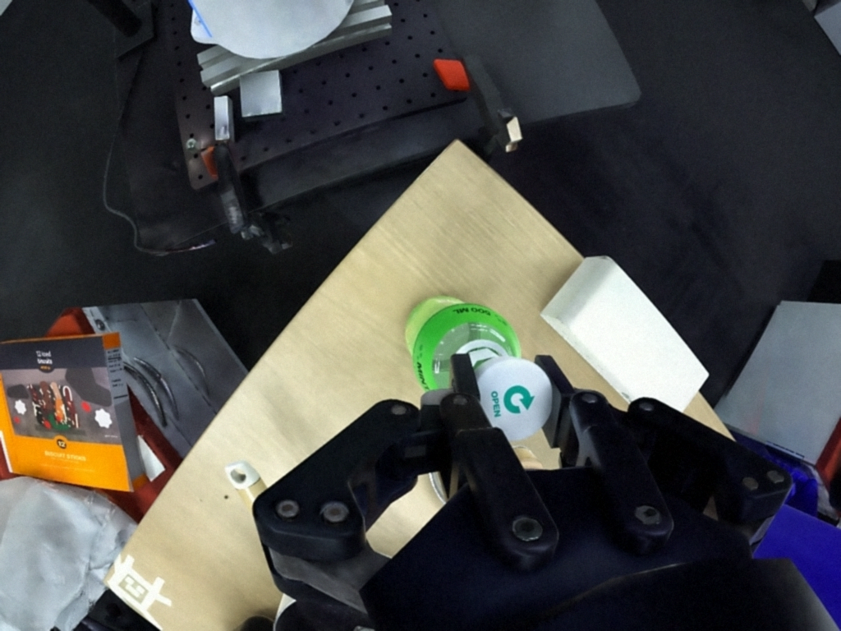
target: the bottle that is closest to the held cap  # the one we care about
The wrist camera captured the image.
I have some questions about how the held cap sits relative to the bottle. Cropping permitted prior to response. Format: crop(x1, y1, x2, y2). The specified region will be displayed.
crop(420, 310, 570, 460)
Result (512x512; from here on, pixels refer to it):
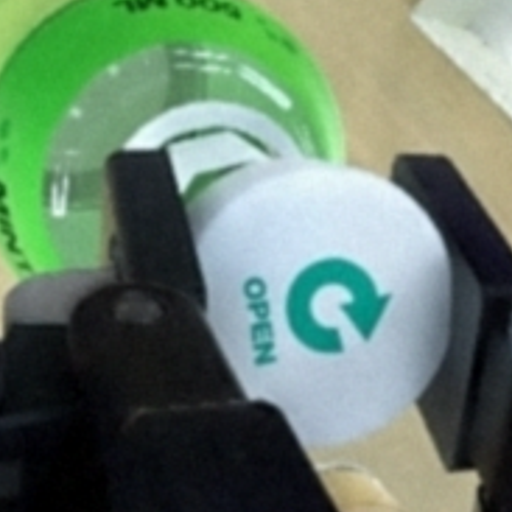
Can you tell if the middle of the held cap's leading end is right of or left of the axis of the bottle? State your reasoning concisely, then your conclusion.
Leading end at [283, 285], bottle at [238, 237]
Gap along the axis ≈ 31.7 mm
Pushed straight on, it lands at [225, 228]
Its miss has a component of 13.6 px left
Scale that way ≈ 7.12 px/mm
Offset = 13.6 / 7.12 = 1.9 mm
Final answer: left
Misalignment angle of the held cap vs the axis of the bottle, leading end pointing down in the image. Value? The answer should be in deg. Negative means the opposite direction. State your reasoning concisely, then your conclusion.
Leading end at [283, 285]
20 mm back along its center line: [321, 306]
If it were straight, that would be at [332, 334]
The difference has a component of 27.8 px up in the image
At about 9.39 px/mm, that's 27.8 / 9.39 = 3.0 mm
Its rear end leans asin(3.0 / 20) = 9° that way, so its leading end points down in the image
Final answer: 9
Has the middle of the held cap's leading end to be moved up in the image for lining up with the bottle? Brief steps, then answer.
Leading end at [283, 285], bottle at [238, 237]
Gap along the axis ≈ 31.7 mm
Pushed straight on, it lands at [225, 228]
Its miss has a component of 10.0 px up in the image
Scale that way ≈ 7.13 px/mm
Offset = 10.0 / 7.13 = 1.4 mm
Final answer: no
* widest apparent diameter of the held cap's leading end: 257 px
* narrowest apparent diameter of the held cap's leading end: 246 px
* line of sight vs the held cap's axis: 13°
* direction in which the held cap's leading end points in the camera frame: [0.00, 0.08, 1.00]
